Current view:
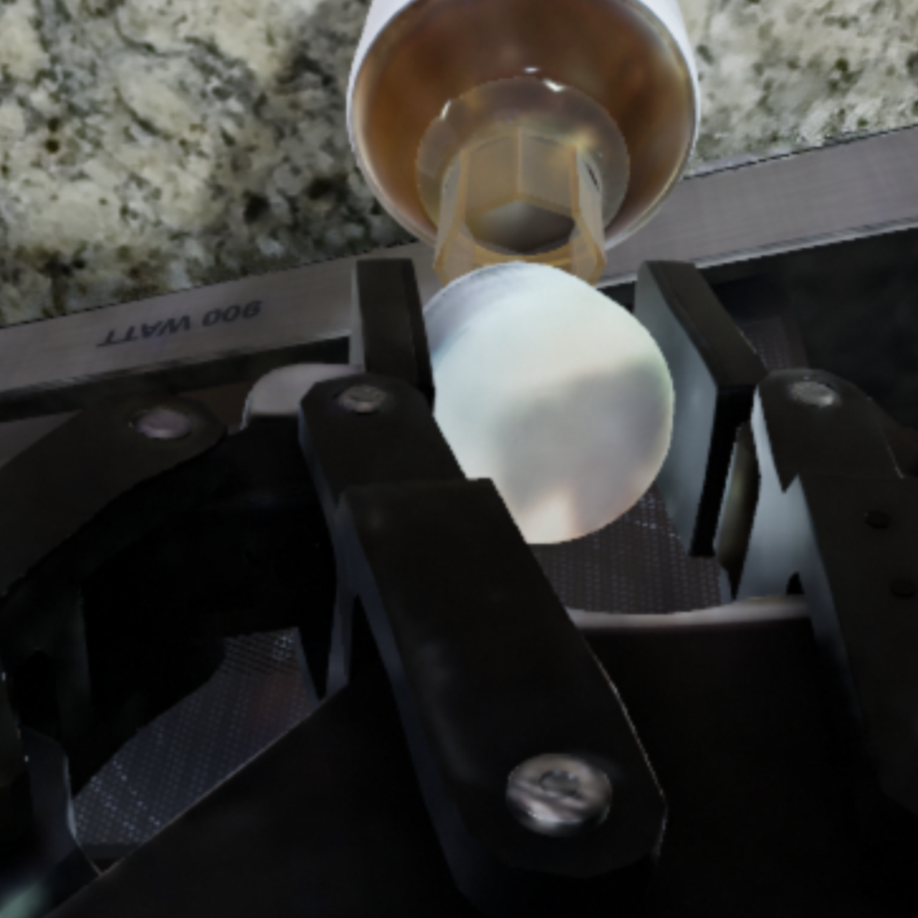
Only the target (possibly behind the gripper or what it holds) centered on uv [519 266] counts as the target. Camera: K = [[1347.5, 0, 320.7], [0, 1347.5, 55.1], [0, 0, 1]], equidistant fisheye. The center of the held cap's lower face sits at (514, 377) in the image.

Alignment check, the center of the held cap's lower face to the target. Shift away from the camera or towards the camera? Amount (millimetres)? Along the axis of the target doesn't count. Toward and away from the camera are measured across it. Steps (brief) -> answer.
Leading end at (514, 377), target at (519, 266)
Gap along the axis ≈ 27.9 mm
Pushed straight on, it lands at (517, 264)
Its miss has a component of 1.7 px towards the camera
Scale that way ≈ 5.81 px/mm
Offset = 1.7 / 5.81 = 0.3 mm
So: 0.3 mm away
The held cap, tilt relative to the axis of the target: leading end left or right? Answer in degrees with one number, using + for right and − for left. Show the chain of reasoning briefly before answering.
Leading end at (514, 377)
20 mm back along its center line: (540, 421)
If it were straight, that would be at (511, 478)
The difference has a component of 27.2 px right
At about 8.68 px/mm, that's 27.2 / 8.68 = 3.1 mm
Its back end leans asin(3.1 / 20) = 9° that way, so its leading end points left
So: -9
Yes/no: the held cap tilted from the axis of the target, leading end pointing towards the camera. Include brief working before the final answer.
Leading end at (514, 377)
20 mm back along its center line: (540, 421)
If it were straight, that would be at (511, 478)
The difference has a component of 48.2 px towards the camera
At about 6.63 px/mm, that's 48.2 / 6.63 = 7.3 mm
Its back end leans asin(7.3 / 20) = 21° that way, so its leading end points away from the camera
So: No
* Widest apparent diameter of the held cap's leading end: 235 px
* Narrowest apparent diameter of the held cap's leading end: 223 px
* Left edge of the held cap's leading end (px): (395, 380)
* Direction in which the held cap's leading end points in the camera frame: [-0.01, -0.02, 1.00]
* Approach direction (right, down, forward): [0.14, -0.39, 0.91]
